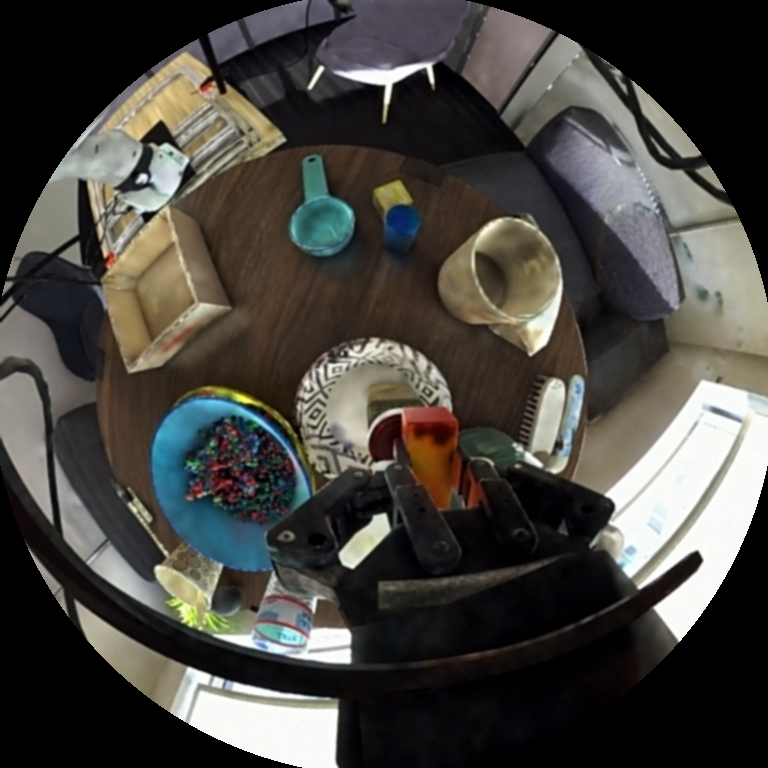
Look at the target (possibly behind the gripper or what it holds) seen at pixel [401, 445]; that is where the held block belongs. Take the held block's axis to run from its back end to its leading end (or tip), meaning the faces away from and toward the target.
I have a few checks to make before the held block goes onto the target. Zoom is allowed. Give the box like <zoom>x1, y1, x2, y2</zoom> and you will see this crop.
<zoom>320, 350, 530, 560</zoom>
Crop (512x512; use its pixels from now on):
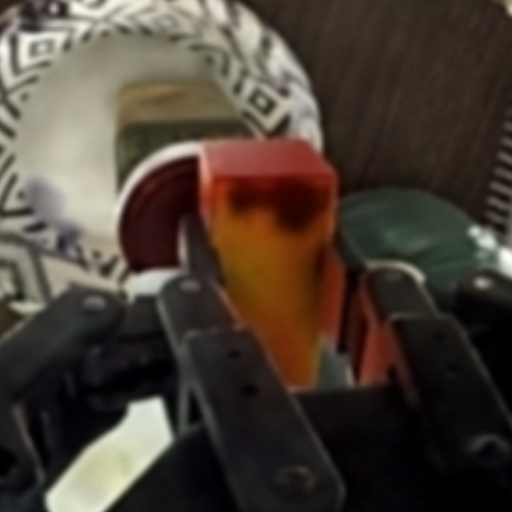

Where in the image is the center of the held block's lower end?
(250, 242)

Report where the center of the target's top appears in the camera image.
(198, 231)

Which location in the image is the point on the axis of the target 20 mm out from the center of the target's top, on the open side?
(207, 264)

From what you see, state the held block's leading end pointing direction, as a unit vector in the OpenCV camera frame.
[-0.02, -0.20, 0.98]

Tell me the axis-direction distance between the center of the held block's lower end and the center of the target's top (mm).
1.3 mm

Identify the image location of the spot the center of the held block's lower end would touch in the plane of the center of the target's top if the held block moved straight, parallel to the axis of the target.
(249, 240)

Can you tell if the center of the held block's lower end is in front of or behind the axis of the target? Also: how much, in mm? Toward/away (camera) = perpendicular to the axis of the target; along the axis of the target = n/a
behind, 7.6 mm

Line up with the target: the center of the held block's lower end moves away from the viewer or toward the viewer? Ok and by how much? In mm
toward, 7.6 mm

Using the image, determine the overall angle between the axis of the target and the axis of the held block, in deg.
1 degree
